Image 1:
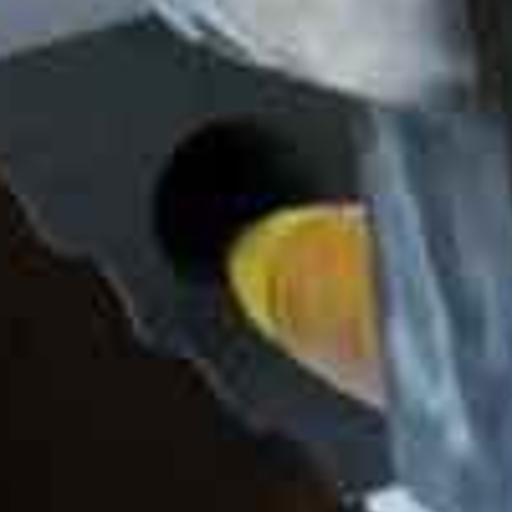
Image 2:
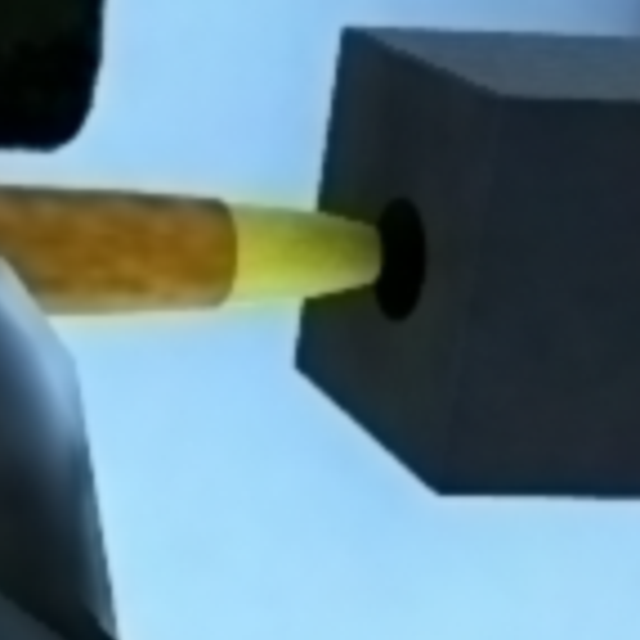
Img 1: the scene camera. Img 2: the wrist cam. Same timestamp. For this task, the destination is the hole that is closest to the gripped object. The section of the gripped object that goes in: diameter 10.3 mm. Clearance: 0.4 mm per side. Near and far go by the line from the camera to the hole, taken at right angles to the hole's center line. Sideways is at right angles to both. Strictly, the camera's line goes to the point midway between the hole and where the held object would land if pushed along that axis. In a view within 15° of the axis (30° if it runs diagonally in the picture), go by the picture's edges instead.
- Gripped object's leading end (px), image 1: (266,263)
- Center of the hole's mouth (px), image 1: (240,208)
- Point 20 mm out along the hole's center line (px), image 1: (342,249)
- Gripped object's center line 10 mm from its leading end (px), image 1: (319,280)
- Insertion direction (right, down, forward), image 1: [-0.28, -0.07, 0.96]
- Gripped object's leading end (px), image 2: (374,254)
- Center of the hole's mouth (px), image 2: (398,259)
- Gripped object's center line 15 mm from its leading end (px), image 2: (214,253)
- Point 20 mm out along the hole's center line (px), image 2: (178,252)
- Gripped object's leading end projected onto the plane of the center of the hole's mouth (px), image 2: (380,254)
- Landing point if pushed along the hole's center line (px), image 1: (263,262)
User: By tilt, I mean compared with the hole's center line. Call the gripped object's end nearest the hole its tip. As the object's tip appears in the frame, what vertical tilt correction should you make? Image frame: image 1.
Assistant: Tip tilted up
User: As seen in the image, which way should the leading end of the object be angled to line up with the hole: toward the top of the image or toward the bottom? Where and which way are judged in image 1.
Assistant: top
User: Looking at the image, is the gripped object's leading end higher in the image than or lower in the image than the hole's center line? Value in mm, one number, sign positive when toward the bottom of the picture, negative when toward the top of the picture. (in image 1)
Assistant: +2
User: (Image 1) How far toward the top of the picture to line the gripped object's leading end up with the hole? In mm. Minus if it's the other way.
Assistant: +2
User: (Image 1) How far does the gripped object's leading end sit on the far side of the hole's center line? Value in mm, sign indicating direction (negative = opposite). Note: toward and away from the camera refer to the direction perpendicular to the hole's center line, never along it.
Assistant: +3
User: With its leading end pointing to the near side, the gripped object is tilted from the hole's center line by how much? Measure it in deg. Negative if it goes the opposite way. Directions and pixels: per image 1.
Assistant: +0.3
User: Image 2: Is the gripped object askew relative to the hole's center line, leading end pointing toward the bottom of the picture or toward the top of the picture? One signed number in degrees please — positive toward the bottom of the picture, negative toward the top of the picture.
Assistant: -1.5
